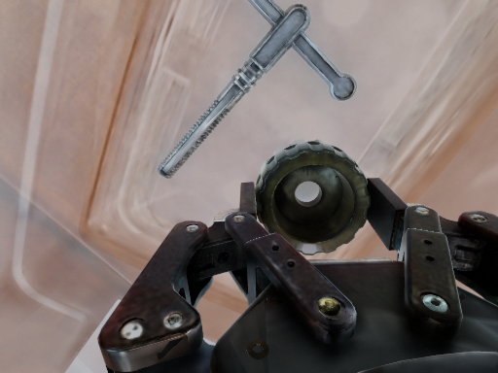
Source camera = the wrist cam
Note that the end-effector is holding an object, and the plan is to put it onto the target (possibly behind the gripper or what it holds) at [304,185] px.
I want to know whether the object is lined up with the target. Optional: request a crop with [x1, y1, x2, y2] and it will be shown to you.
[240, 130, 390, 280]
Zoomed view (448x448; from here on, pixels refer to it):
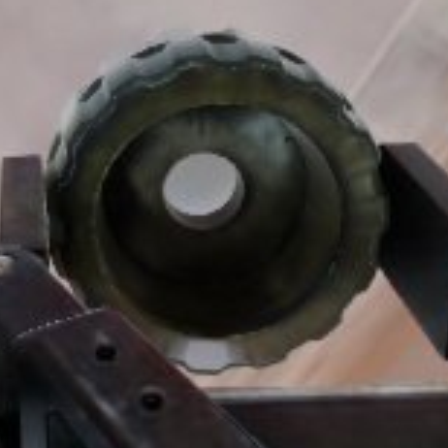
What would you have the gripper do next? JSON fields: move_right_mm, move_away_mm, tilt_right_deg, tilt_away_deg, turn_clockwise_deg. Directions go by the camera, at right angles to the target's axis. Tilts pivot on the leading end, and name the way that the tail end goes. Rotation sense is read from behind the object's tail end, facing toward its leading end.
{"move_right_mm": -0.3, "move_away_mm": 0.1, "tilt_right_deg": -1, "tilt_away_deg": 7, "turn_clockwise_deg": 0}
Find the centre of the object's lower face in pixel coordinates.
(197, 177)
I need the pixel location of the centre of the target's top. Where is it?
(192, 166)
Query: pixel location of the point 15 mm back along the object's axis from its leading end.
(206, 199)
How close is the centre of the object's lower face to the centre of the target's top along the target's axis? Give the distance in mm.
7 mm
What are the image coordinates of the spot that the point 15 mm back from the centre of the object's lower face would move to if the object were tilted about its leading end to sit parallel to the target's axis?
(207, 209)
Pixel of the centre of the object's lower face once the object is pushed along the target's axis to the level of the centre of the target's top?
(194, 165)
